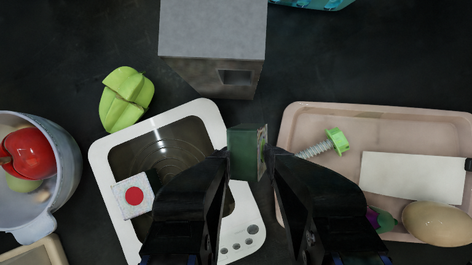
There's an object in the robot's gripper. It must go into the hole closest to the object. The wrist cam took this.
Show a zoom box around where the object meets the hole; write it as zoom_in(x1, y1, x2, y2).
zoom_in(210, 20, 360, 170)
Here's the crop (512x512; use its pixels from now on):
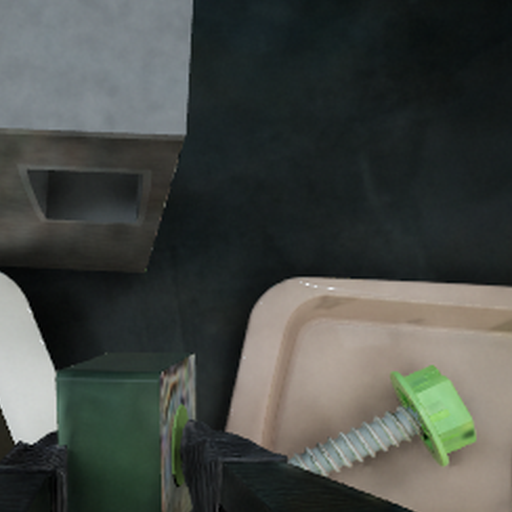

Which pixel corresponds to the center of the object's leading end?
(131, 360)

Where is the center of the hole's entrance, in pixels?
(88, 199)

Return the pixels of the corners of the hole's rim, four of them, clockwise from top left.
(24, 168), (145, 173), (137, 223), (44, 219)

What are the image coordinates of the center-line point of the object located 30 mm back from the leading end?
(134, 491)

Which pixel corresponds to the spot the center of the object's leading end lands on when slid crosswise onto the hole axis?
(79, 358)

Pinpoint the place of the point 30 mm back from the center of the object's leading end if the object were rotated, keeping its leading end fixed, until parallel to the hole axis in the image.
(124, 495)

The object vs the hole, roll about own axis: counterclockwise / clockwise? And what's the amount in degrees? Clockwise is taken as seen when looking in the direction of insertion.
Counterclockwise, 17°

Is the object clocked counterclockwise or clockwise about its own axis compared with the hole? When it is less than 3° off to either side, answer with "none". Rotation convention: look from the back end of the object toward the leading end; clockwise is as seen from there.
Counterclockwise

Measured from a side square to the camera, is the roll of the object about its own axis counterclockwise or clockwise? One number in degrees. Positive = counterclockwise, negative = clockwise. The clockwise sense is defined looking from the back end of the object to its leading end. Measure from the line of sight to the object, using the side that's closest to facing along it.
16

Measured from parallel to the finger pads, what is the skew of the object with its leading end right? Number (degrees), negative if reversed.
0

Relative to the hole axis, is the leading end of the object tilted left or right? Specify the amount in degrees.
Left, 5°

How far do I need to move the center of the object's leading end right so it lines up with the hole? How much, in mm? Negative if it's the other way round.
-12

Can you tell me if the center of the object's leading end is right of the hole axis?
Yes

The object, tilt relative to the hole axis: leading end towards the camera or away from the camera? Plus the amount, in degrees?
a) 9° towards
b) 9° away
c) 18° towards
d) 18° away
a

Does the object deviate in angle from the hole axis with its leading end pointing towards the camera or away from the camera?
Towards

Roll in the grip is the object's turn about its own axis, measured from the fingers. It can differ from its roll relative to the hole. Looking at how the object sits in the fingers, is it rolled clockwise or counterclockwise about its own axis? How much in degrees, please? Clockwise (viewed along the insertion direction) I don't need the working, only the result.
Counterclockwise, 18°
